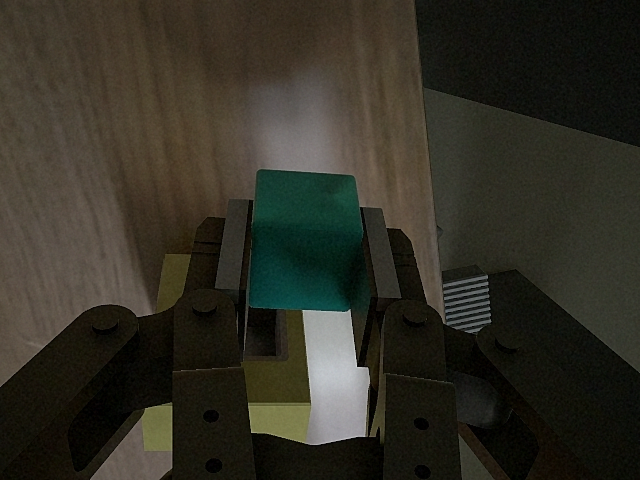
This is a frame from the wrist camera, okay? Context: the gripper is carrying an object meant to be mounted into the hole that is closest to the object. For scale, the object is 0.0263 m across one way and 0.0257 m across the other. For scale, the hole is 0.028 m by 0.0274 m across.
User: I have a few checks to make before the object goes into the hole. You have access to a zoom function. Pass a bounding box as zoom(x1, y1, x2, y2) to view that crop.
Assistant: zoom(150, 130, 500, 480)
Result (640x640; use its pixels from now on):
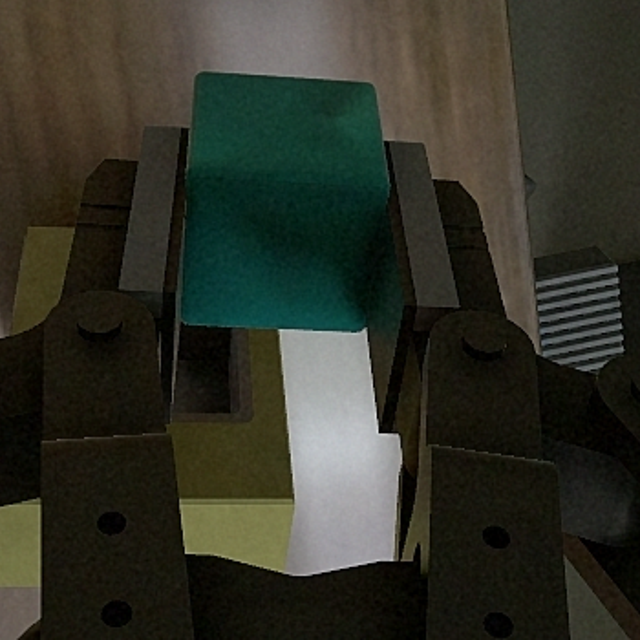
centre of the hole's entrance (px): [153, 350]
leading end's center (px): [272, 273]
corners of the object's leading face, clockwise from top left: [187, 215], [354, 224], [366, 337], [178, 328]
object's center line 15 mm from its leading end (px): [280, 192]
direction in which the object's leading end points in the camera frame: [-0.10, 0.79, 0.60]
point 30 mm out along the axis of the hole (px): [160, 209]
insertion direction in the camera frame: [-0.11, 0.78, 0.61]
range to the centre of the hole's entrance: 20.3 cm
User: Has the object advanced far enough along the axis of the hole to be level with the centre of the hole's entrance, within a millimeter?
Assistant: no
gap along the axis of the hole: 26.5 mm
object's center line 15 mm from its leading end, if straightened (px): [282, 193]
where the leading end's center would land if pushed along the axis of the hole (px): [257, 395]
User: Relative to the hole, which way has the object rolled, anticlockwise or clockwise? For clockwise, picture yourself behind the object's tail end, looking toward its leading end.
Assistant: clockwise
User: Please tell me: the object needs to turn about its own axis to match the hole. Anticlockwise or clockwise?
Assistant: anticlockwise
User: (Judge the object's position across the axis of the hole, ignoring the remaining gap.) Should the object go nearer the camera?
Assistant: No
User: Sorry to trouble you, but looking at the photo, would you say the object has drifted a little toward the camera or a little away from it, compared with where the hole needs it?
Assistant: toward
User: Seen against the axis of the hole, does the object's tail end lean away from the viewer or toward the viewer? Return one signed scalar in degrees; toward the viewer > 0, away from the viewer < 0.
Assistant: -1
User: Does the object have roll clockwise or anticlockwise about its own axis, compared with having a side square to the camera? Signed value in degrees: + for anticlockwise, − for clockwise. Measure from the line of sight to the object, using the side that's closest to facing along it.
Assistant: 4
